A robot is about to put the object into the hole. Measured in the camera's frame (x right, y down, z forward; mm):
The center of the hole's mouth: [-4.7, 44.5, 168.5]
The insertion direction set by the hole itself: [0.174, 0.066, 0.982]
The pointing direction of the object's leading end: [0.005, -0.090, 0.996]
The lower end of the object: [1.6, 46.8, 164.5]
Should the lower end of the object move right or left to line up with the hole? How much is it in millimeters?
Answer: 6.9 mm left

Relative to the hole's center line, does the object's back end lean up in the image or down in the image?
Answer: down

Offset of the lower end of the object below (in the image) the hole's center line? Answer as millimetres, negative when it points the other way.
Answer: 2.5

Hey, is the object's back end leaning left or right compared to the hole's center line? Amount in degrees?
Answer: 10° right
